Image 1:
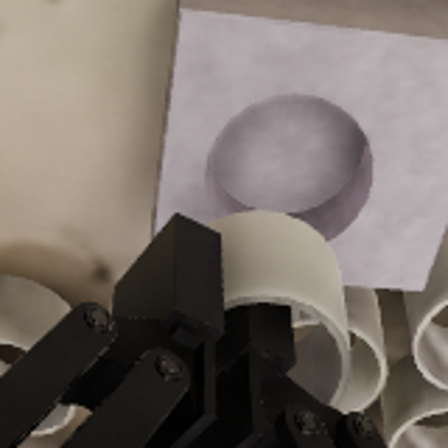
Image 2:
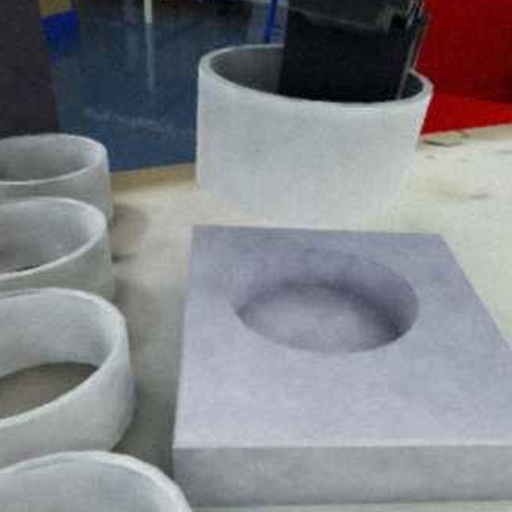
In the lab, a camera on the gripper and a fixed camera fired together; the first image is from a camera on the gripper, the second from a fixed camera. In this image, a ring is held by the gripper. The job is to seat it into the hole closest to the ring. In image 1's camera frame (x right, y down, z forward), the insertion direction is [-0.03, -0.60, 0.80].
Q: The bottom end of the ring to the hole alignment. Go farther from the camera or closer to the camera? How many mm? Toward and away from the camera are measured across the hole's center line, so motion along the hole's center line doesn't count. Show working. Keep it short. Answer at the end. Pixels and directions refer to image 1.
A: Image 1: leading end at (254, 290), hole at (289, 179)
Image 2: leading end at (299, 180), hole at (324, 294)
Let g be the gap along the axis, d the offset away from image 1's camera, and s the offset to the right in image 1
s ≈ -6.7 mm
In image 1 it looks 17.3 mm out along the axis: 0.65 g + 0.76 d + 0.02 s = 17.3
In image 2 it looks 17.8 mm out along the axis: 0.77 g - 0.31 d - 0.56 s = 17.8
Solving: g = 20.4 mm, d = 5.5 mm
Final answer: closer, 5.5 mm

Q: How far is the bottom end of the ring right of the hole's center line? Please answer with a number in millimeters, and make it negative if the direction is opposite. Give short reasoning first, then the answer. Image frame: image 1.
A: Leading end at (254, 290), hole at (289, 179)
Gap along the axis ≈ 20.4 mm
Pushed straight in, it lands at (251, 205)
Its miss has a component of 38.8 px left
Scale that way ≈ 5.78 px/mm
Offset = 38.8 / 5.78 = 6.7 mm
Final answer: -6.7

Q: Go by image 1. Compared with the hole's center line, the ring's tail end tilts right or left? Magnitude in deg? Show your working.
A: Leading end at (254, 290)
10 mm back along its center line: (256, 336)
If it were straight, that would be at (256, 337)
The difference has a component of 0.4 px right
At about 6.53 px/mm, that's 0.4 / 6.53 = 0.1 mm
Its tail end leans asin(0.1 / 10) = 1° that way, so its leading end points left
Final answer: right, 1°

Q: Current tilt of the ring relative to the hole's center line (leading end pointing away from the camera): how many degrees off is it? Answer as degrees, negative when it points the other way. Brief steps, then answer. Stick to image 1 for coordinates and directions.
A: Leading end at (254, 290)
10 mm back along its center line: (256, 336)
If it were straight, that would be at (256, 337)
The difference has a component of 0.7 px closer to the camera
At about 4.23 px/mm, that's 0.7 / 4.23 = 0.2 mm
Its tail end leans asin(0.2 / 10) = 1° that way, so its leading end points farther from the camera
Final answer: 1
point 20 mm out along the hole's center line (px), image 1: (295, 261)
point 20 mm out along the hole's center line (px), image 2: (344, 201)
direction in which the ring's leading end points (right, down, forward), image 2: [-0.10, 0.79, 0.61]
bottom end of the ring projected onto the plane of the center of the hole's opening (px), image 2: (285, 274)

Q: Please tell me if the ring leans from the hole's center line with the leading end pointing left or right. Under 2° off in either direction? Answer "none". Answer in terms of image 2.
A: none
